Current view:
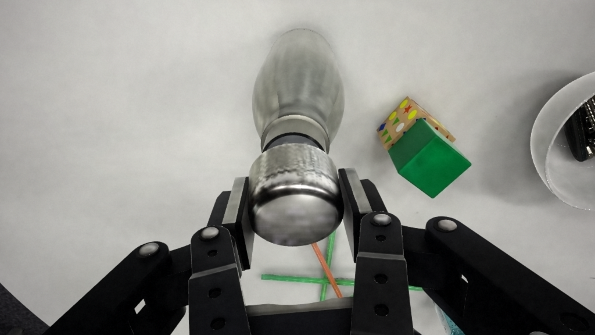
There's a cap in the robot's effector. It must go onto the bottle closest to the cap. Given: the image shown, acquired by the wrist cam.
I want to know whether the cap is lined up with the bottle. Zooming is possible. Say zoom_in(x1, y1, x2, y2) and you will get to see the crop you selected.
zoom_in(230, 100, 370, 240)
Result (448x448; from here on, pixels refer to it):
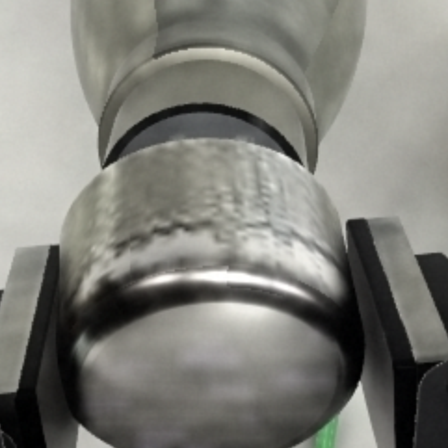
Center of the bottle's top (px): (203, 202)
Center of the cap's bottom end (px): (200, 240)
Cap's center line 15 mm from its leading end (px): (206, 319)
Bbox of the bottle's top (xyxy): [97, 103, 310, 291]
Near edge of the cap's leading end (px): (211, 130)
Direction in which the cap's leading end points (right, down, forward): [-0.06, -0.67, 0.74]
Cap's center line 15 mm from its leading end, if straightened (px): (196, 298)
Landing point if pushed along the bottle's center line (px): (203, 202)

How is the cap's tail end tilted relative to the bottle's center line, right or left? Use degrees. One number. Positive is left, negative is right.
-6

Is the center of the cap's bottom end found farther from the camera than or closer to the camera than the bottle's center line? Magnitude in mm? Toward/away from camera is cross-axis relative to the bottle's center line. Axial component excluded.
0.0 mm

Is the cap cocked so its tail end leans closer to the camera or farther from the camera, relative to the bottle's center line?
Farther
